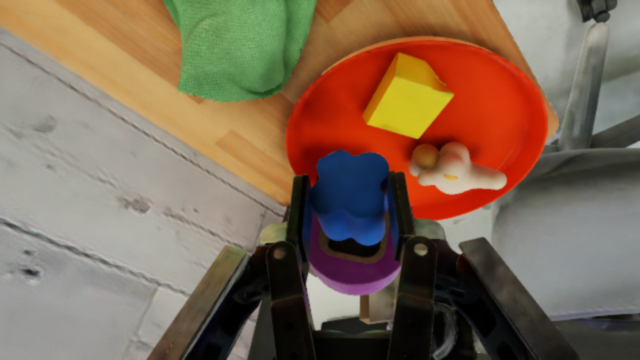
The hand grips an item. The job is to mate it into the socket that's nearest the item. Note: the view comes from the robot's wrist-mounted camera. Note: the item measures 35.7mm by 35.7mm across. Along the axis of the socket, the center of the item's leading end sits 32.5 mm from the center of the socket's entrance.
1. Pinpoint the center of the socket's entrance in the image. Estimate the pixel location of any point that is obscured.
(354, 227)
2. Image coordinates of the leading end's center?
(355, 213)
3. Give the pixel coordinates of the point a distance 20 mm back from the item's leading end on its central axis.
(352, 199)
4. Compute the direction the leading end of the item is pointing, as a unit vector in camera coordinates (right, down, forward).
[0.18, 0.48, 0.86]
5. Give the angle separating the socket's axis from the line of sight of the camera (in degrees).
20
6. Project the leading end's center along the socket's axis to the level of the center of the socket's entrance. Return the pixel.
(356, 232)
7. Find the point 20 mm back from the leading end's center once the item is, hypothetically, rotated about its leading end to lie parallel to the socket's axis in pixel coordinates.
(355, 199)
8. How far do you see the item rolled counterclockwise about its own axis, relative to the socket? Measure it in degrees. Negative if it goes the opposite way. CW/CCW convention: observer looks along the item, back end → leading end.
1
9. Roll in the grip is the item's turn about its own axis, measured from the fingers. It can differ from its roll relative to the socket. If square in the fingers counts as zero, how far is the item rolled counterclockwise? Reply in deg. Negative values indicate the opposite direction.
-12
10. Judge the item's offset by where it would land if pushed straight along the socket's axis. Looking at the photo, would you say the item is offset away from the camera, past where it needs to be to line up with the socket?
No
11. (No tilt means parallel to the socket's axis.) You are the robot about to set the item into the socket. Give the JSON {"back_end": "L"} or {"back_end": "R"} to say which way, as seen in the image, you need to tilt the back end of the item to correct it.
{"back_end": "R"}
